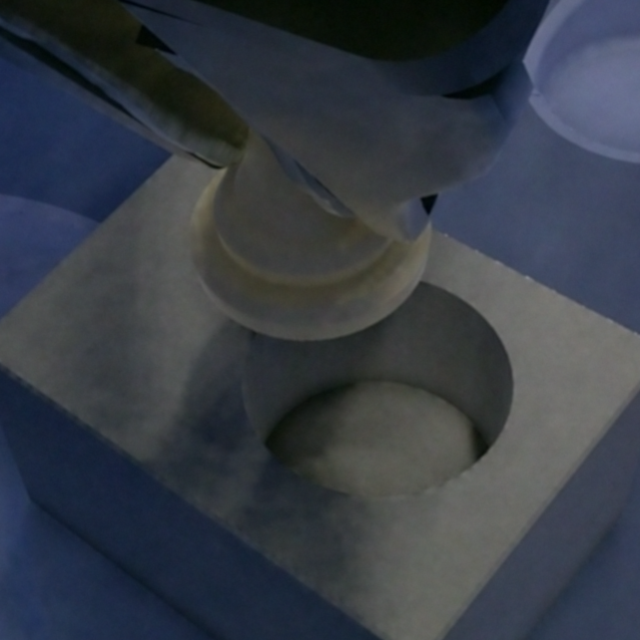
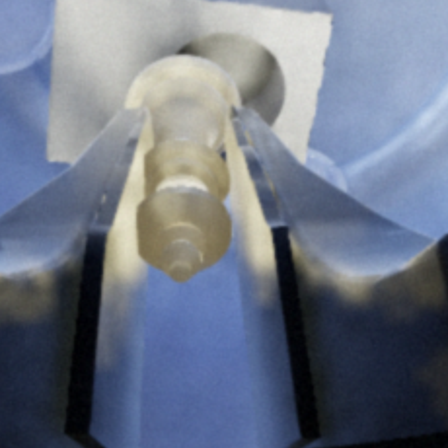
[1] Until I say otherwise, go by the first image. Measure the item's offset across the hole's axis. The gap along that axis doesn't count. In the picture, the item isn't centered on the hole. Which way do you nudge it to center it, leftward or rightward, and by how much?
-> Rightward, 7 mm

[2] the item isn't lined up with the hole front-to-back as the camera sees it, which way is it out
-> back, away from the camera
